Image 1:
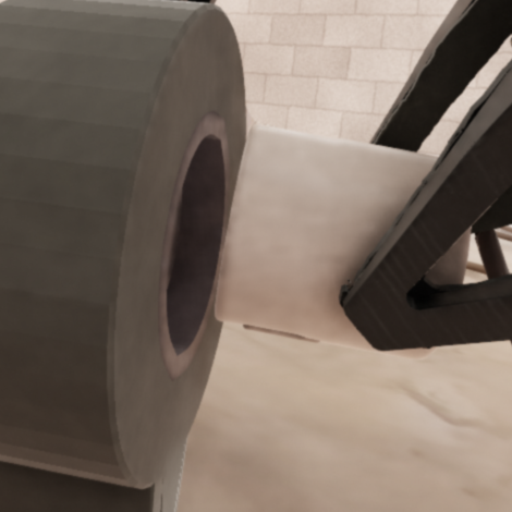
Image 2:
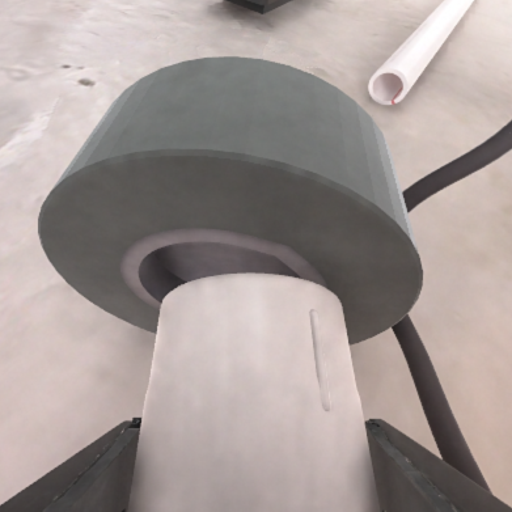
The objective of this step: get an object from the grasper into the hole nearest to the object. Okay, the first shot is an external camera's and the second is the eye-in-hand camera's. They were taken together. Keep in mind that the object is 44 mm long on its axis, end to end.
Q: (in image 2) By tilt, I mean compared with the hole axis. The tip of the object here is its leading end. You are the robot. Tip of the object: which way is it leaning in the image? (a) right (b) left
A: b

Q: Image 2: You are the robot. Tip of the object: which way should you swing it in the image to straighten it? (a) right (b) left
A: a

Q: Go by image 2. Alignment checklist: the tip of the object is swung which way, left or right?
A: left

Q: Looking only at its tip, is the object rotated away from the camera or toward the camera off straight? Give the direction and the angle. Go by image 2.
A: Toward the camera, 5°

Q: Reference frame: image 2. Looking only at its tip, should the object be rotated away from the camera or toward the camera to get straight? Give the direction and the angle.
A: Away from the camera, 5°

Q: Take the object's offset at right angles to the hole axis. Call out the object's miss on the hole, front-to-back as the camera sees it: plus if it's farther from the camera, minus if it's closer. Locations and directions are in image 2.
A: -3.6 mm

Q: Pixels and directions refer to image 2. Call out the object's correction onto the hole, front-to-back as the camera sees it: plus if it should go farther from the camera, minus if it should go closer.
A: +3.6 mm

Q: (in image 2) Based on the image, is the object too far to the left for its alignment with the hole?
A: No
